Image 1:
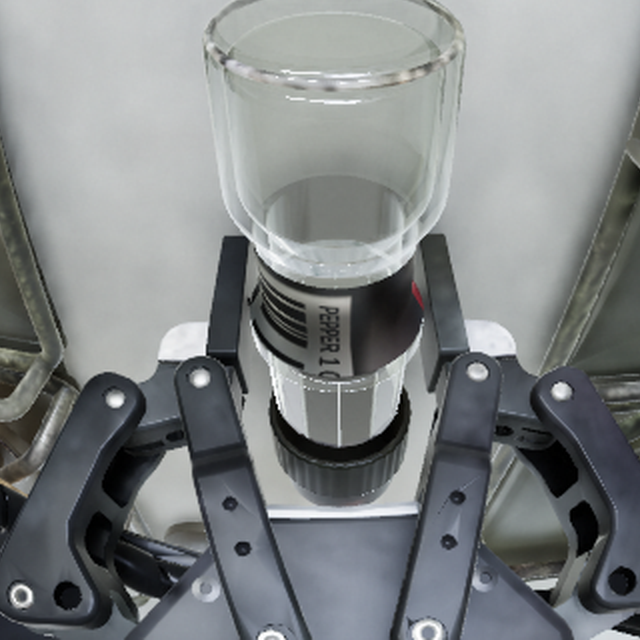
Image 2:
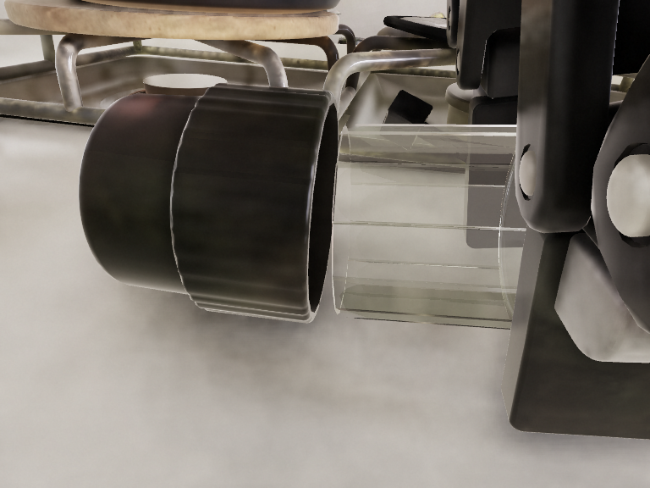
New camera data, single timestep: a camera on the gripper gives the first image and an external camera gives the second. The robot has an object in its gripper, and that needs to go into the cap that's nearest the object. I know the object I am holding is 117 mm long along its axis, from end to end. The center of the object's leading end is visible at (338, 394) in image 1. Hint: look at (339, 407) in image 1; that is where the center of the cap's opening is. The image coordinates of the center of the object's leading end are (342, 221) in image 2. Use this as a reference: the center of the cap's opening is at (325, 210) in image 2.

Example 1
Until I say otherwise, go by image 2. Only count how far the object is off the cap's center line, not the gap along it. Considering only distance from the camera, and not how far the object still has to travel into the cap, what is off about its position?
It is too far from the camera
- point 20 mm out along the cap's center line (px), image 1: (339, 367)
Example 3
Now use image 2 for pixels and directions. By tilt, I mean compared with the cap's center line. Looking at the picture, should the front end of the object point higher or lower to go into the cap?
higher
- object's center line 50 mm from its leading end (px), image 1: (336, 283)
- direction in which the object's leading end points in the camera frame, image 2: [-0.99, -0.05, 0.13]
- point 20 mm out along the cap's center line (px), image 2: (430, 220)
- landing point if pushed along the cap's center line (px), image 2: (325, 219)
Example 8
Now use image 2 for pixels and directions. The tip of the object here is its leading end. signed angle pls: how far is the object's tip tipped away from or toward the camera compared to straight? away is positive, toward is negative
+2°
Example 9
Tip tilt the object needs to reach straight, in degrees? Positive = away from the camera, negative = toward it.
-2°
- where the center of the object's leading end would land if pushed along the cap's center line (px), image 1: (338, 400)
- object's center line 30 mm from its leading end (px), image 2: (502, 227)
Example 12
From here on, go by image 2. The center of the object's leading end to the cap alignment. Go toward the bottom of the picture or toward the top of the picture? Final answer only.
up
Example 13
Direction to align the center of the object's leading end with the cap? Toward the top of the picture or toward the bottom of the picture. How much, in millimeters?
up, 1.8 mm
